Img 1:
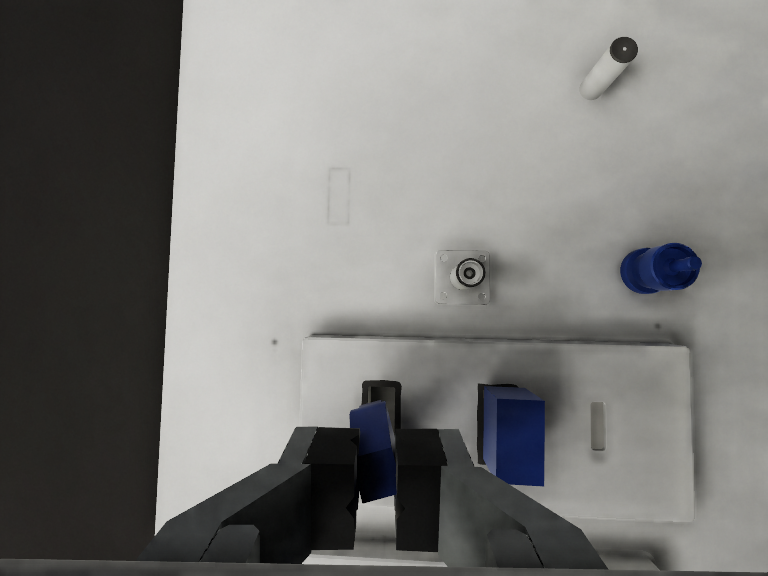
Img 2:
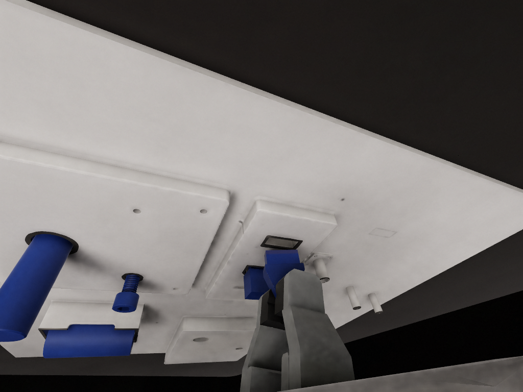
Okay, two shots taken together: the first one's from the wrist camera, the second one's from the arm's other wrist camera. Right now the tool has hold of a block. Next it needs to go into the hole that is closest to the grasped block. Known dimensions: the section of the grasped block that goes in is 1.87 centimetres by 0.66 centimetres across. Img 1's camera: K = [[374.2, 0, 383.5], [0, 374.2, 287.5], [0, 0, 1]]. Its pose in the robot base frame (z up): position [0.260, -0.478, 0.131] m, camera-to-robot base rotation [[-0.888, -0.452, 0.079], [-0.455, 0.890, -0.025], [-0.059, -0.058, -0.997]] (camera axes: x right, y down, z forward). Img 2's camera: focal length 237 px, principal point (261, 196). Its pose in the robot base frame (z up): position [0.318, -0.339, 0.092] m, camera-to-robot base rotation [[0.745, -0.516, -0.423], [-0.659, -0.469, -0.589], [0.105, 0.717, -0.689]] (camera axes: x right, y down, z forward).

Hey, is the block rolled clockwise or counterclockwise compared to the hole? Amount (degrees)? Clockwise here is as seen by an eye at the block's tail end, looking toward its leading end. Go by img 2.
Counterclockwise, 16°
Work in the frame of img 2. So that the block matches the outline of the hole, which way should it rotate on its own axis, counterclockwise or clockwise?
Clockwise
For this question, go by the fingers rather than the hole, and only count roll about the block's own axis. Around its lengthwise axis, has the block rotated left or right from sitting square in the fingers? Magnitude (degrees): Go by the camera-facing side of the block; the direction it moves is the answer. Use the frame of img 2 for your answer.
Left, 16°
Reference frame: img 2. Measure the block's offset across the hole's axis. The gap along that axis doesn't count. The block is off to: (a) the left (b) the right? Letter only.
a
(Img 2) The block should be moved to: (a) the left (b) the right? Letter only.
b
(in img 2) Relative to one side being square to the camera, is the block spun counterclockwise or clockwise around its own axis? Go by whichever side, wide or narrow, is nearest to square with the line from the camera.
Clockwise
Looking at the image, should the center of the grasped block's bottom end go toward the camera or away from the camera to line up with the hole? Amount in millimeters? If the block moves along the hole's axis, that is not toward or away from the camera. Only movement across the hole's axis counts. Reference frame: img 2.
Away, 1.2 mm
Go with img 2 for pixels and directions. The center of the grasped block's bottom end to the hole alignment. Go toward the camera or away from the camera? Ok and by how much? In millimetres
Away, 1.2 mm
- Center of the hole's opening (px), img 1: (380, 420)
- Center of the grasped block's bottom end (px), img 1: (378, 434)
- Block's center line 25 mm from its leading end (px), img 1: (377, 471)
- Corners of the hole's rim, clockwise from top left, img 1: (367, 386), (395, 387), (394, 455), (366, 454)
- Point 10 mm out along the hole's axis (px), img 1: (378, 431)
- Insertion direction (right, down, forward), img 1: [0.06, 0.06, 1.00]
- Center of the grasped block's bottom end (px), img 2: (280, 252)
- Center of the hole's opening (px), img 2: (281, 243)
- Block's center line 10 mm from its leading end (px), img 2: (283, 269)
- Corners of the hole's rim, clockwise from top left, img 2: (269, 237), (299, 241), (293, 249), (263, 245)
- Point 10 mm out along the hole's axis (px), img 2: (284, 258)
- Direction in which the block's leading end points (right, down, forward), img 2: [-0.09, -0.76, 0.64]
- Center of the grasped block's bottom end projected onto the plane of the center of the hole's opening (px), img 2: (278, 242)
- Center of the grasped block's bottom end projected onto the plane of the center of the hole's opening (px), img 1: (380, 427)
